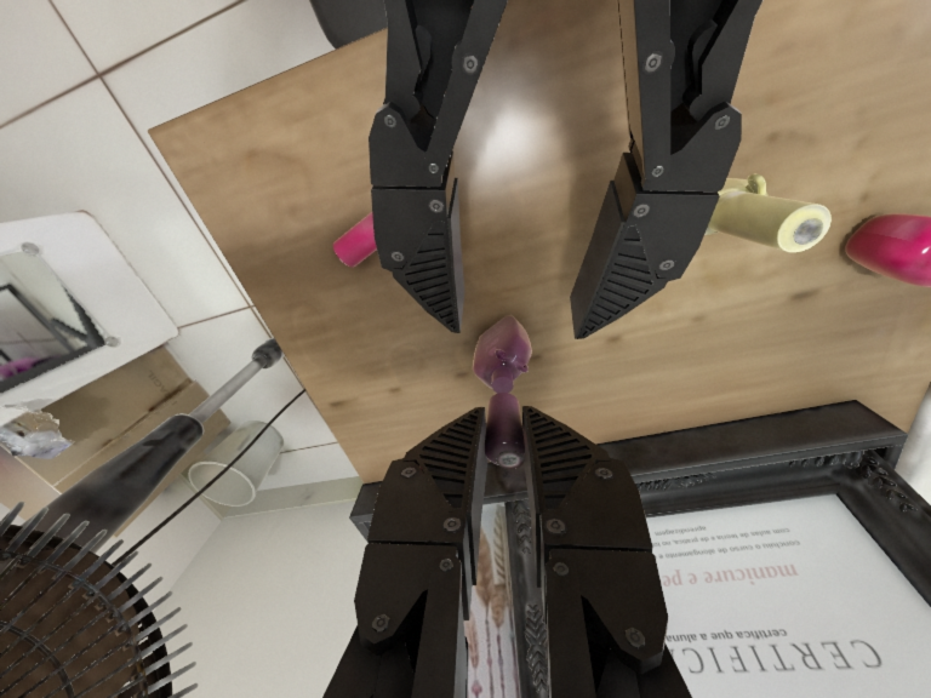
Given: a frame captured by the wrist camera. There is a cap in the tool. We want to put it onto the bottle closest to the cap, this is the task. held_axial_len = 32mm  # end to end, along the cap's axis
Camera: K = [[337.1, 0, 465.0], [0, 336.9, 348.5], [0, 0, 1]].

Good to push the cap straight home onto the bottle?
Not yet. Swing the cap's tail end 3 degrees toward the camera, pivoting on its leading end. Then push it straight on.
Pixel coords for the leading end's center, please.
x=503, y=403
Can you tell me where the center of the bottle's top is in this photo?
x=502, y=385
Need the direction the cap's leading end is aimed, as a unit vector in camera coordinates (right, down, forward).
[0.08, -0.53, 0.84]
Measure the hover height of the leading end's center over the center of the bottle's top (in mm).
15 mm
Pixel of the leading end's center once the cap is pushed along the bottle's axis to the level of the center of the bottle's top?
x=502, y=385
